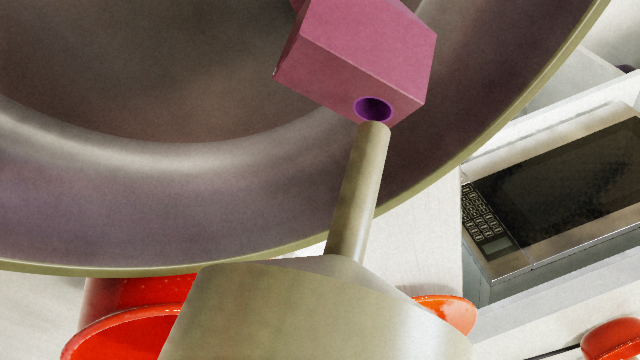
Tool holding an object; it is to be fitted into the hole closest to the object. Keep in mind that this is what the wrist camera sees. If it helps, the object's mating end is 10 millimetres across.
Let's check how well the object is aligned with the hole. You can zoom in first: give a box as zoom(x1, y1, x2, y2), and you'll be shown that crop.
zoom(220, 10, 450, 240)
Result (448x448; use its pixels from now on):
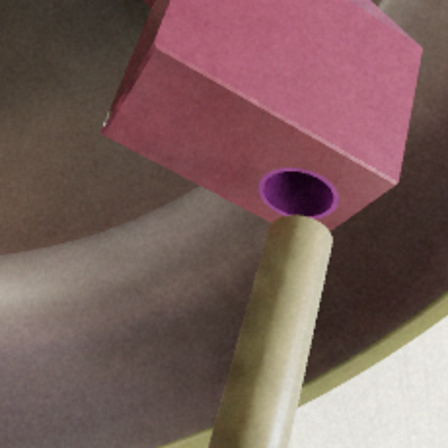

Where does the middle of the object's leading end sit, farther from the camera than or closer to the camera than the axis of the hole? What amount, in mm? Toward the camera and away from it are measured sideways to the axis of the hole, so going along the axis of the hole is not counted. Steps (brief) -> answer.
Leading end at [299, 237], hole at [298, 194]
Gap along the axis ≈ 10.7 mm
Pushed straight in, it lands at [313, 182]
Its miss has a component of 14.9 px closer to the camera
Scale that way ≈ 3.82 px/mm
Offset = 14.9 / 3.82 = 3.9 mm
Answer: 3.9 mm closer

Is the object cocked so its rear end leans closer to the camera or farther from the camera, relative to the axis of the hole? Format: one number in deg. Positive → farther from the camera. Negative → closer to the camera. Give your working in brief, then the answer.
If it were straight, the object would be seen about 56° from end-on
It's seen about 49° from end-on
Its rear end leans 56 - 49 = 7° closer to the camera, so its leading end points farther from the camera
Answer: -7
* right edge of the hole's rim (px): [333, 202]
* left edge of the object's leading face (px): [268, 230]
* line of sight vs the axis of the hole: 53°
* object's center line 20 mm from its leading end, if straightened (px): [271, 352]
